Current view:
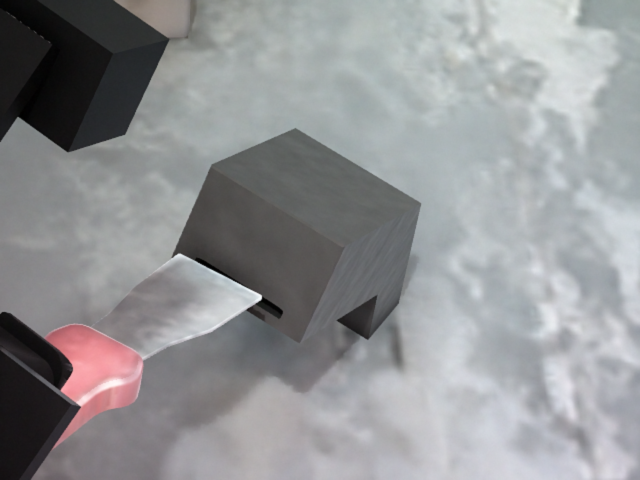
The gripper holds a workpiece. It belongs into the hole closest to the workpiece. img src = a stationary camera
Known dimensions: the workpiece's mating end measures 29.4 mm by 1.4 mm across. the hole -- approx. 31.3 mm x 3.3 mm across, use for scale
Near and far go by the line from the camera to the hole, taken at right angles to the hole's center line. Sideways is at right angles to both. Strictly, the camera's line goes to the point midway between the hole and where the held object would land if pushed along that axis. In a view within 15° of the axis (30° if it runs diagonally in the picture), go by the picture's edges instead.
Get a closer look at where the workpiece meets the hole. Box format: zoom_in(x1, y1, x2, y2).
zoom_in(0, 140, 320, 460)
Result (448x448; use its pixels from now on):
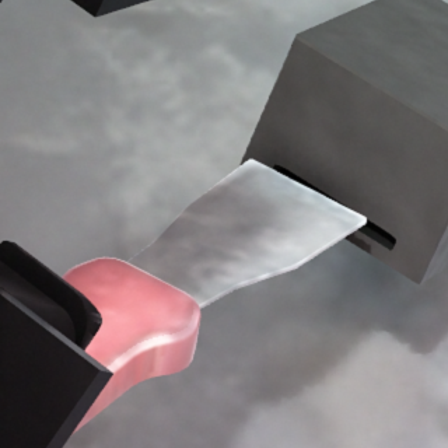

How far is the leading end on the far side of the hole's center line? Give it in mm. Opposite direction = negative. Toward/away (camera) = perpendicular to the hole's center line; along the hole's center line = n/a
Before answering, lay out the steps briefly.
Leading end at (309,189), hole at (333,206)
Gap along the axis ≈ 14.1 mm
Pushed straight in, it lands at (340,173)
Its miss has a component of 21.8 px towards the camera
Scale that way ≈ 4.14 px/mm
Offset = 21.8 / 4.14 = 5.3 mm
=> -5.3

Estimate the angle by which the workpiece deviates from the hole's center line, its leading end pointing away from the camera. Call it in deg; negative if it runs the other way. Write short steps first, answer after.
Leading end at (309,189)
50 mm back along its center line: (172,284)
If it were straight, that would be at (191,252)
The difference has a component of 34.0 px away from the camera
At about 4.38 px/mm, that's 34.0 / 4.38 = 7.8 mm
Its tail end leans asin(7.8 / 50) = 9° that way, so its leading end points towards the camera
=> -9

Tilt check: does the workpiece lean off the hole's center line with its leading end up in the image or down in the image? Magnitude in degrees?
4° up

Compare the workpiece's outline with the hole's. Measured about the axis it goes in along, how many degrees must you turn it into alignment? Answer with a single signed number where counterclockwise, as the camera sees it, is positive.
-7 degrees

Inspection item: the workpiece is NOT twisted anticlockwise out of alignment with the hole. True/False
False

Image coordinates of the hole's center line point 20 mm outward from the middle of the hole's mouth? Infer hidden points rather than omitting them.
(289,230)

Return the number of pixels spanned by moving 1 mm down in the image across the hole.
4.8

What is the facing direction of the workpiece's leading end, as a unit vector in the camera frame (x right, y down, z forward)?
[0.49, -0.35, 0.79]
